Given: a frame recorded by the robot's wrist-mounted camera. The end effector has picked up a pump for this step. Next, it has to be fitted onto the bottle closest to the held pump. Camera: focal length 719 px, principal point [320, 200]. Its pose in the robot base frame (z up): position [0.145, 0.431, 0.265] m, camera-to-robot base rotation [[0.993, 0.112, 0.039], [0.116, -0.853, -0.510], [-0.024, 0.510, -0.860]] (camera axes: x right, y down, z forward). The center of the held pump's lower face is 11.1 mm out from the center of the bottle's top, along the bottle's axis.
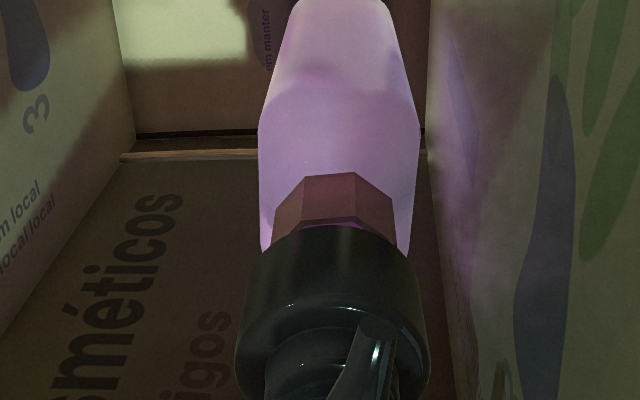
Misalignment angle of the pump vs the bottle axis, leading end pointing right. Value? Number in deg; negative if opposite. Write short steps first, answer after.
Leading end at [332, 297]
20 mm back along its center line: [332, 367]
If it were straight, that would be at [331, 367]
The difference has a component of 0.5 px right
At about 5.57 px/mm, that's 0.5 / 5.57 = 0.1 mm
Its rear end leans asin(0.1 / 20) = 0° that way
Answer: 0

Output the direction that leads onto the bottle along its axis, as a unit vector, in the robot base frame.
[0.00, 0.00, -1.00]

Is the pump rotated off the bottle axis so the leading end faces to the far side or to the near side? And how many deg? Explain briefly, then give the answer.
If it were straight, the pump would be seen about 38° from end-on
It's seen about 38° from end-on
Its rear end leans 38 - 38 = 0°
Answer: 0°

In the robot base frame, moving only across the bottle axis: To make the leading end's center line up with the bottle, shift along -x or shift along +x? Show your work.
Move right ≈ 0.5 mm, along [0.99, 0.12, 0.00]
Move to the far side ≈ 1.7 mm, along [0.12, -0.99, 0.00]
x: 0.5 × 0.99 + 1.7 × 0.12 = 0.7 mm
Answer: +x

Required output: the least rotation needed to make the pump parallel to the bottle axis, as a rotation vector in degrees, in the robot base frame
[0, 0, 0]

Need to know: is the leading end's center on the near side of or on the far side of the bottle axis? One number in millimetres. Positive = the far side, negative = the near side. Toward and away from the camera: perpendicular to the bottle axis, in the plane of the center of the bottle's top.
-1.7
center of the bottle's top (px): [335, 272]
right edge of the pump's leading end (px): [419, 298]
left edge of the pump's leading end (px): [246, 296]
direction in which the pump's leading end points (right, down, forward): [0.02, -0.51, 0.86]
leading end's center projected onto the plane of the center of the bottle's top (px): [333, 265]
